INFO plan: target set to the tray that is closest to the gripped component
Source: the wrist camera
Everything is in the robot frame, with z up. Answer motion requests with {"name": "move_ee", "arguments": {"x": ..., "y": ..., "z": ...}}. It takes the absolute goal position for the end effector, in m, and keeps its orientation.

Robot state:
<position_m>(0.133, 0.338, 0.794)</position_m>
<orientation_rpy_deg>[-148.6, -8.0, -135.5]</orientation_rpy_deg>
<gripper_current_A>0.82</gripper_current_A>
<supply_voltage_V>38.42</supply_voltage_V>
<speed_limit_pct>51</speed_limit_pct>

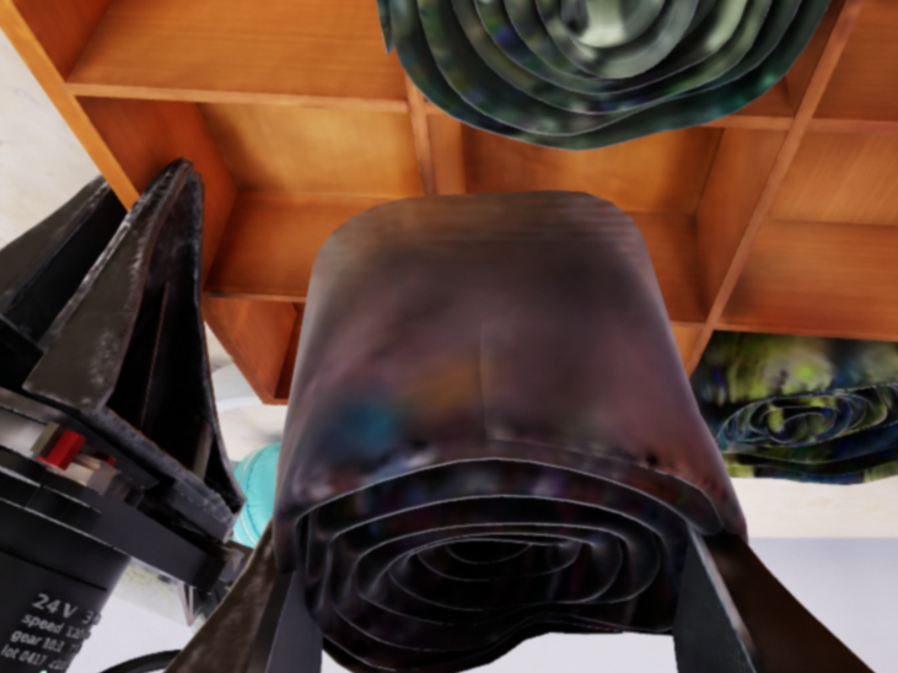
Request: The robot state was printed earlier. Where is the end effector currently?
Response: (0.133, 0.338, 0.794)
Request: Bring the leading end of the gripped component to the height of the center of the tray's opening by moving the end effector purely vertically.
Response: {"name": "move_ee", "arguments": {"x": 0.133, "y": 0.338, "z": 0.764}}
